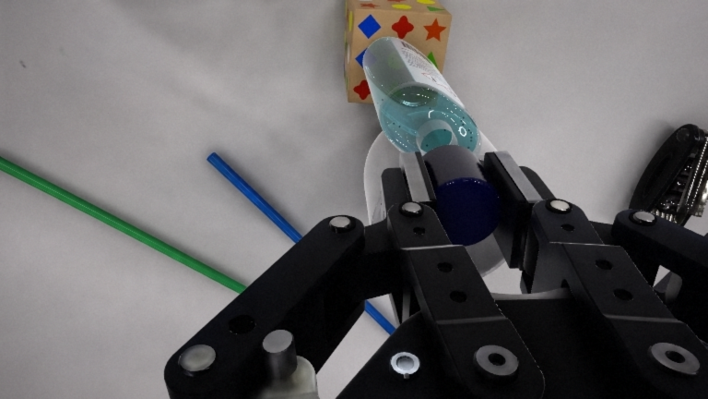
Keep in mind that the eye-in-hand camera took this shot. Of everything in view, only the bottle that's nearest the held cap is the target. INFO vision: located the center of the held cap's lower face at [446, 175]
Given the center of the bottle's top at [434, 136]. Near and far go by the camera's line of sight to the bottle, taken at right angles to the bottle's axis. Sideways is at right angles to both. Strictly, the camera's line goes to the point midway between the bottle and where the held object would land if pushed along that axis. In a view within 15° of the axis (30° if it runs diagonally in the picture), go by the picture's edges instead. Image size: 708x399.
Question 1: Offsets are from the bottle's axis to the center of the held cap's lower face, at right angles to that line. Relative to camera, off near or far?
Near
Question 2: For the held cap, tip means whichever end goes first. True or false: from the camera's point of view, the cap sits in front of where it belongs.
True
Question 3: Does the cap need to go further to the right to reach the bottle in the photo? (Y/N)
Y
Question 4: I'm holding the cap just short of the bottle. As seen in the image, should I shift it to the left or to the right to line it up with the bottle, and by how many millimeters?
To the right, 2.5 mm
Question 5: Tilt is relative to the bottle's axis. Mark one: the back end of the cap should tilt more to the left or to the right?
right
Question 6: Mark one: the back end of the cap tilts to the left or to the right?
left
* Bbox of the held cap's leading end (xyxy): [413, 144, 481, 205]
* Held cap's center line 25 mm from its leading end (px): [462, 212]
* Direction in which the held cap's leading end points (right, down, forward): [-0.02, -0.49, 0.87]
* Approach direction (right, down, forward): [-0.08, -0.52, 0.85]
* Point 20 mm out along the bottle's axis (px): [445, 158]
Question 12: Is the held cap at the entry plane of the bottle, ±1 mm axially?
No
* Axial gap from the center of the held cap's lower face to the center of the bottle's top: 37.3 mm
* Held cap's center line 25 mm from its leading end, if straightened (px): [466, 214]
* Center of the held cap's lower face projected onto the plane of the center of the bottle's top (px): [425, 132]
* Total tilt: 4°
